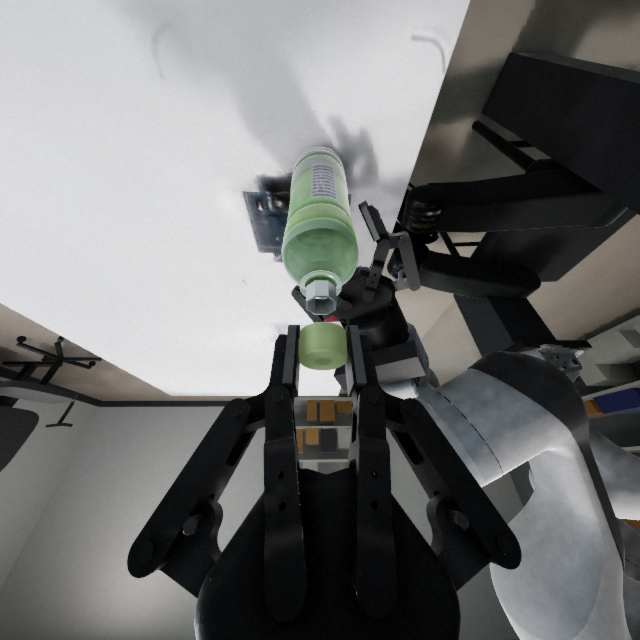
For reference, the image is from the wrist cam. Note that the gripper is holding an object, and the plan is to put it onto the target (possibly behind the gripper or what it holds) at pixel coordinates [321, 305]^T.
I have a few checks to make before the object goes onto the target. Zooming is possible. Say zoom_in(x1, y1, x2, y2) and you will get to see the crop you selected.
zoom_in(240, 250, 380, 390)
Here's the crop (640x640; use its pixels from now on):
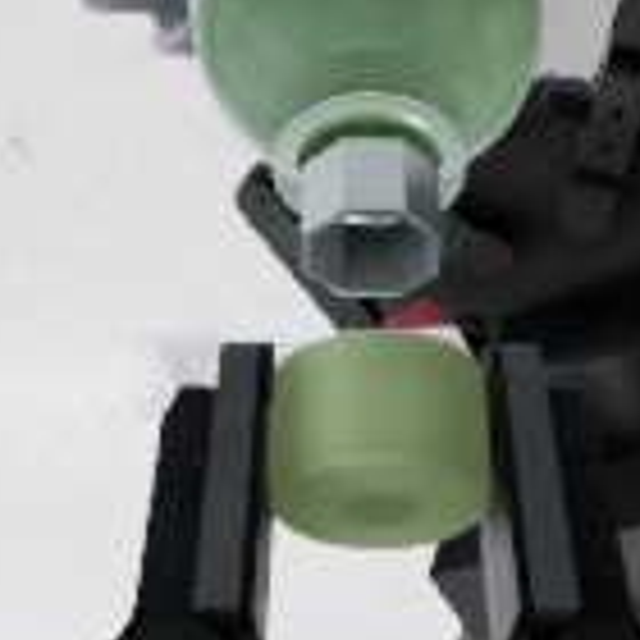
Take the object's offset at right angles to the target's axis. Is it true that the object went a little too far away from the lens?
No
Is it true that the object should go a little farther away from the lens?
Yes
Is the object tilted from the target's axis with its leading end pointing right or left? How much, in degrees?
0 deg
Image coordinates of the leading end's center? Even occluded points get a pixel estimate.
[378, 388]
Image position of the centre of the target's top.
[370, 255]
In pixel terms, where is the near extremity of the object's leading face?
[377, 328]
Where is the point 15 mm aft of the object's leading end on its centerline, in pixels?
[379, 489]
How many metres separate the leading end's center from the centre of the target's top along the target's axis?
0.0286 m
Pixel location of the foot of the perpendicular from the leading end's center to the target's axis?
[373, 412]
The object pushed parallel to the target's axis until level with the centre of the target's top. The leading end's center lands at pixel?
[375, 228]
